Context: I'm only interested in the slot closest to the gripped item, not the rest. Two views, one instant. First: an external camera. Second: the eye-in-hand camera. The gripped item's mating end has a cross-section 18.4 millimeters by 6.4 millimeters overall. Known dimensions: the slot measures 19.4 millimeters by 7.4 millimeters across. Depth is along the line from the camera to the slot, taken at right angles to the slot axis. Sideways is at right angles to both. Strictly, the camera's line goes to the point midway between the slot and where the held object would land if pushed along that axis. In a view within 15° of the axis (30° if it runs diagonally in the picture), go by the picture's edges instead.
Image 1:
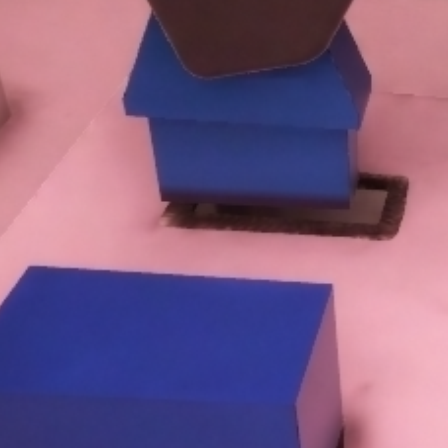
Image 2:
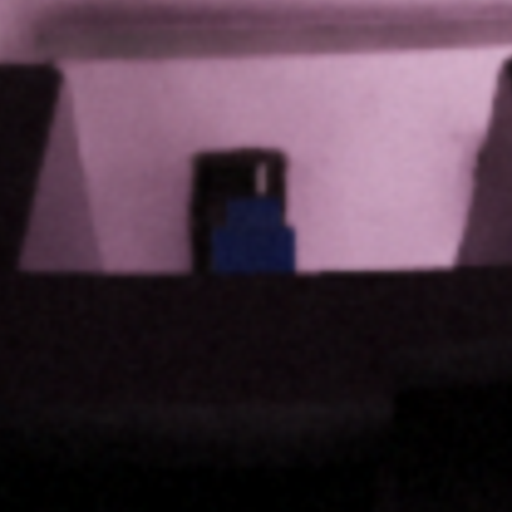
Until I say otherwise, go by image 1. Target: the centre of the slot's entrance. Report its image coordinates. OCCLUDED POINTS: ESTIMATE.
(293, 198)
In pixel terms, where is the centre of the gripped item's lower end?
(264, 189)
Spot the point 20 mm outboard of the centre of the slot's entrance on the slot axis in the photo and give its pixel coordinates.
(277, 35)
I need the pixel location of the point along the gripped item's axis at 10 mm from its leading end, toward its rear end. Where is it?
(256, 105)
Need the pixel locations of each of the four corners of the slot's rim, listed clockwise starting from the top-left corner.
(210, 172), (389, 185), (379, 225), (189, 212)
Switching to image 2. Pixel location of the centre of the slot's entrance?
(237, 232)
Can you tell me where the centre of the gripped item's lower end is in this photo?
(255, 257)
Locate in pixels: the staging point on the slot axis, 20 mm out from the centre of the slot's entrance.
(253, 319)
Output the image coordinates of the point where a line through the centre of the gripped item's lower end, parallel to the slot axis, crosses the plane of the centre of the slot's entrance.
(253, 247)
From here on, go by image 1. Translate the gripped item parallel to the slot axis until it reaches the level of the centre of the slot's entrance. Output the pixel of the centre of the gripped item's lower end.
(266, 207)
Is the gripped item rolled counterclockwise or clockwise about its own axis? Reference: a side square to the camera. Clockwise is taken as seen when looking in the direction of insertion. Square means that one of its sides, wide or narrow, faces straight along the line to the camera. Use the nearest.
Clockwise
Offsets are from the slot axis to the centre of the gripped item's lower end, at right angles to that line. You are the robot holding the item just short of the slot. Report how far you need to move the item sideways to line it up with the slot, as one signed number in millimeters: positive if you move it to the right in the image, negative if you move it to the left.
+2.8 mm
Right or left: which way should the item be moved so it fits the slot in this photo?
right
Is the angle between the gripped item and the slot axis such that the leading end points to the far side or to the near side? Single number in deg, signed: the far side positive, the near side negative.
-5
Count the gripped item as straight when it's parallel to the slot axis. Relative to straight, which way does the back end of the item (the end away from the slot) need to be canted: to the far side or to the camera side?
Camera side
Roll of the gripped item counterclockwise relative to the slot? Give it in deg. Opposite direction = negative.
3
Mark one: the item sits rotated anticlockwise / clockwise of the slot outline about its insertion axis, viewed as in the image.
anticlockwise
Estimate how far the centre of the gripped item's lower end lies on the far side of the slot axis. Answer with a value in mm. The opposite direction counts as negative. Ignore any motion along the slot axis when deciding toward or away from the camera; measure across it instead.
-1.3
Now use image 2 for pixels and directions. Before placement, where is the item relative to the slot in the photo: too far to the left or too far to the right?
It's too far to the right.
